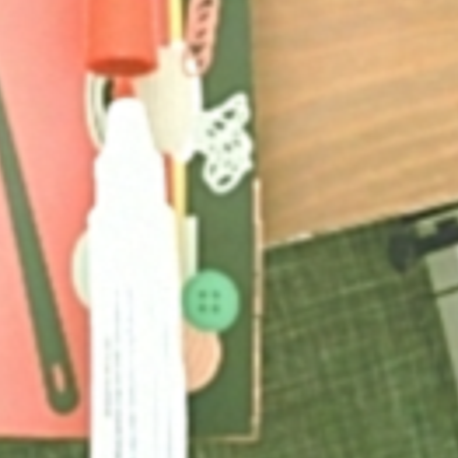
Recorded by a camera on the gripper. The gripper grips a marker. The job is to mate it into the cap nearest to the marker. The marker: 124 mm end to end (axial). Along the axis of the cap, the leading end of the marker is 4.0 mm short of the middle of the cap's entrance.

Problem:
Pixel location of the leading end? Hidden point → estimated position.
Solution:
[124, 83]
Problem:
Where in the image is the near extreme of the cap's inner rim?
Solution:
[121, 56]
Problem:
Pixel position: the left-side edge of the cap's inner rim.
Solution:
[90, 66]
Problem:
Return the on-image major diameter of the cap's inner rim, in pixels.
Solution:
62
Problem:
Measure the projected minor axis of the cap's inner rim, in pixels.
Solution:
20
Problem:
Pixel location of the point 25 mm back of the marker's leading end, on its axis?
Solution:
[130, 196]
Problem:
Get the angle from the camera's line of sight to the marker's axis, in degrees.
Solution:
57
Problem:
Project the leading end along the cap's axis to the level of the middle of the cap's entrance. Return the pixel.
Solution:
[124, 63]
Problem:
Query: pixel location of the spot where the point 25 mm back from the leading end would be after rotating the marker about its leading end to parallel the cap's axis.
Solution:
[124, 207]
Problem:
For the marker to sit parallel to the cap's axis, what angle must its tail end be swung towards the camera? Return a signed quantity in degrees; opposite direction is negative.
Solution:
-15
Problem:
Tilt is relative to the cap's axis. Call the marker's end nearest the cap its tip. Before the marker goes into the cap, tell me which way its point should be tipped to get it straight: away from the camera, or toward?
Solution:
Toward
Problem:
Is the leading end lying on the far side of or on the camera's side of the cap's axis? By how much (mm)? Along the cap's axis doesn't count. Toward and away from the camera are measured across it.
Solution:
1.9 mm to the camera's side
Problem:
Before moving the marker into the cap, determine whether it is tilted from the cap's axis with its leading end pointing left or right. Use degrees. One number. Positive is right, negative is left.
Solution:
-3
